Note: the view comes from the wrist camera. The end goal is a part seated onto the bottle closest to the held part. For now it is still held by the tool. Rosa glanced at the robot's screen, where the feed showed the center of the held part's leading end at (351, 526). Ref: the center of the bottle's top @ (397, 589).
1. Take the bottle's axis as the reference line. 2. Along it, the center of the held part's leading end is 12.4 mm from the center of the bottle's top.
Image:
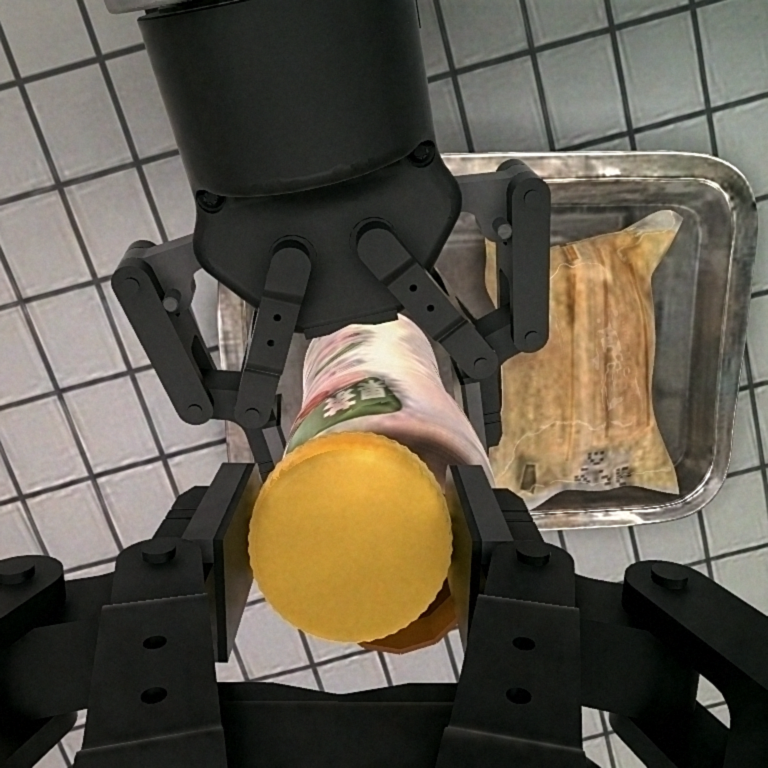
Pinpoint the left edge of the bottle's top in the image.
(323, 596)
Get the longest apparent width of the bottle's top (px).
150 px
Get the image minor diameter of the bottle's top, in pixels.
132 px
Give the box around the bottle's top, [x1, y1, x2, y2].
[323, 520, 471, 654]
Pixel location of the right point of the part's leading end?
(448, 517)
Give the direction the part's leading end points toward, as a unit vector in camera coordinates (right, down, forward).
[-0.03, -0.10, 0.99]
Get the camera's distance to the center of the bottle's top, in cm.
17.9 cm
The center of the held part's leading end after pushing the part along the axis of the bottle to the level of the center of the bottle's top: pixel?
(351, 501)
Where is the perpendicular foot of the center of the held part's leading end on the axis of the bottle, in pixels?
(401, 619)
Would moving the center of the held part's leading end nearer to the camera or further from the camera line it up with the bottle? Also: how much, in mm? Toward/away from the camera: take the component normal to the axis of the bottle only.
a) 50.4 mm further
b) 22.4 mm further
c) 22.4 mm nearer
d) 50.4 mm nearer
b
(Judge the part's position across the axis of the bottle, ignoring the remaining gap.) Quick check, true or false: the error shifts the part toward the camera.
True
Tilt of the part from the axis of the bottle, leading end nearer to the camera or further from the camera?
further
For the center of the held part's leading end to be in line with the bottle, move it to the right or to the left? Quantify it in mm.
right, 8.8 mm
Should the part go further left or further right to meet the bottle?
right
